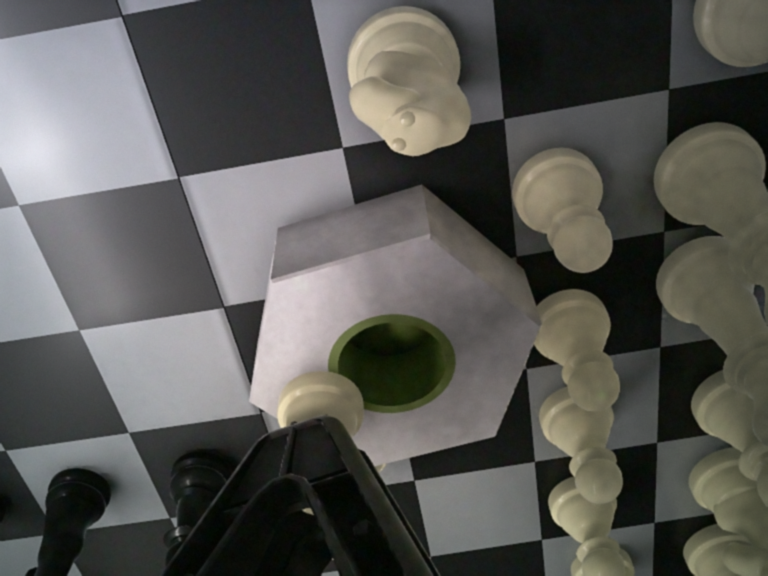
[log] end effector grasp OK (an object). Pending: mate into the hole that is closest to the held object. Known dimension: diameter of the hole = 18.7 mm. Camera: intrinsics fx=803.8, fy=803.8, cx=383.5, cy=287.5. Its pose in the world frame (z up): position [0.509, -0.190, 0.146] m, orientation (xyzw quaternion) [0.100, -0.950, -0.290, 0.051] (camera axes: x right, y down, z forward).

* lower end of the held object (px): (321,402)
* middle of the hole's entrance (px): (391,365)
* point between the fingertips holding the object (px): (314,454)
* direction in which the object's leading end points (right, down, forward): [-0.04, -0.56, 0.83]
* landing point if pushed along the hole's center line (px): (321,402)
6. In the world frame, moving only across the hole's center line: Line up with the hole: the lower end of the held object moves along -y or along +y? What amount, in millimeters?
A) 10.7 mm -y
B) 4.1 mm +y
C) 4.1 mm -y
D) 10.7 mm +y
A
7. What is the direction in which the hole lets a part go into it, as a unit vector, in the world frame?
[0.00, 0.00, -1.00]
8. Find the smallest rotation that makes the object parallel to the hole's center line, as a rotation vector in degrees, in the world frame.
[0, 0, 0]
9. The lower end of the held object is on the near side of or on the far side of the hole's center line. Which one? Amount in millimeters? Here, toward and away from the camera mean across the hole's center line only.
far side, 8.2 mm
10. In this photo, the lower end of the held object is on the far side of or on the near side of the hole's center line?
far side
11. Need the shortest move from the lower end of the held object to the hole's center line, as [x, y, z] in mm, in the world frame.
[-10.5, -10.7, 0.0]
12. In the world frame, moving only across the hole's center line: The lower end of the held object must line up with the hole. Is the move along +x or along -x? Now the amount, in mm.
-x, 10.5 mm
